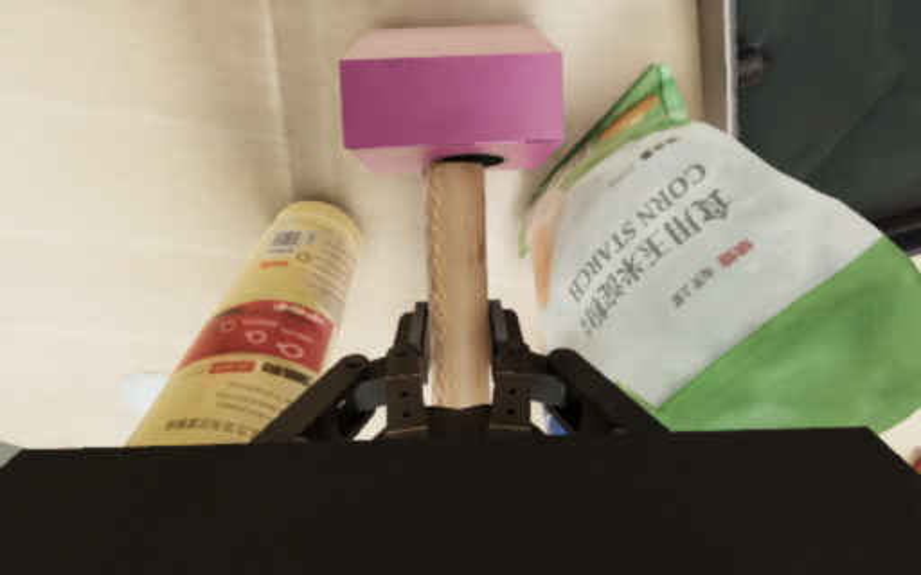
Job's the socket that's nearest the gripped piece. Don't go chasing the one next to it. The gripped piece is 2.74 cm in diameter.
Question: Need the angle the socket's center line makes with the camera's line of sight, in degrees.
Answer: 78.1°

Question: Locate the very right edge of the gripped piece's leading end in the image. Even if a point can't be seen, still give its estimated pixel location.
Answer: (484, 164)

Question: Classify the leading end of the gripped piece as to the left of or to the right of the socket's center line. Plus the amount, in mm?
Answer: left, 7.9 mm

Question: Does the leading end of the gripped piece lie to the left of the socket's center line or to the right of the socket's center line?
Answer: left

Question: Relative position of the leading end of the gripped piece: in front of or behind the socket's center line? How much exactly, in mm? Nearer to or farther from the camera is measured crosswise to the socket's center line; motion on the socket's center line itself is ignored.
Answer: Unclear from this view: somewhere between 6.0 mm in front and 10.0 mm behind. I'd look again from closer, or from another side.

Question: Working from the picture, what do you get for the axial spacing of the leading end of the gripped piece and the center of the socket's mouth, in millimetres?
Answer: 1.5 mm

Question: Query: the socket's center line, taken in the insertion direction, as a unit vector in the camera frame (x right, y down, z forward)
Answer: [-0.04, -1.00, -0.07]

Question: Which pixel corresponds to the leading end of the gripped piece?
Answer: (453, 165)

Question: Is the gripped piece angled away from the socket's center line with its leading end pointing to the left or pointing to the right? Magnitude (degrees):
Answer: right, 0.2°

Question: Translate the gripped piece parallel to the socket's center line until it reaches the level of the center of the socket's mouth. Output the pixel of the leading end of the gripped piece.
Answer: (452, 162)

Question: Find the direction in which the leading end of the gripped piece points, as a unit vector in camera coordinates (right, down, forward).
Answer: [-0.03, -0.99, -0.14]

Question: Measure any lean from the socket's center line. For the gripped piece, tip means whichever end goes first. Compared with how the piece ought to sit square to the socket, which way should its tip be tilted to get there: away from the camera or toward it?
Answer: Away from the camera

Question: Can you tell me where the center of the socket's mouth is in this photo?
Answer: (471, 161)
